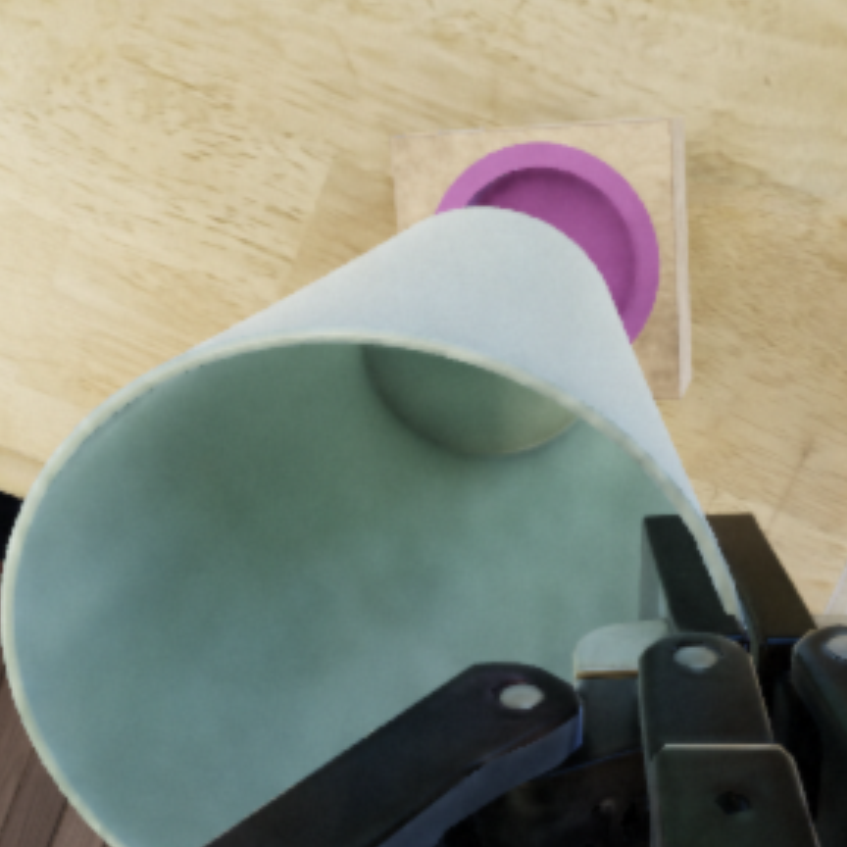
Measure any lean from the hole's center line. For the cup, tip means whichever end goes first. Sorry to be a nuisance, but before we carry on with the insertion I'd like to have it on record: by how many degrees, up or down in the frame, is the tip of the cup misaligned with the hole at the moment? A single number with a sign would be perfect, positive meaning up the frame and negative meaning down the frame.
+7°
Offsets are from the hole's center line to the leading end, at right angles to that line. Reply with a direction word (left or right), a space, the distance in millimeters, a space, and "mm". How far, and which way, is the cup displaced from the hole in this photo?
right 24.4 mm
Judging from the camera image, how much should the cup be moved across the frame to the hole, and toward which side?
24.4 mm toward the left
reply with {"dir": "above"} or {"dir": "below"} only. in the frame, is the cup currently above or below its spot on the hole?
{"dir": "above"}
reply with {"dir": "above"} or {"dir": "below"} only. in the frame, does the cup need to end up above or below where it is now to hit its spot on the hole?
{"dir": "below"}
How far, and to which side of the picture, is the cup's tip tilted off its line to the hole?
9° to the left
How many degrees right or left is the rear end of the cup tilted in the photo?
9° right.
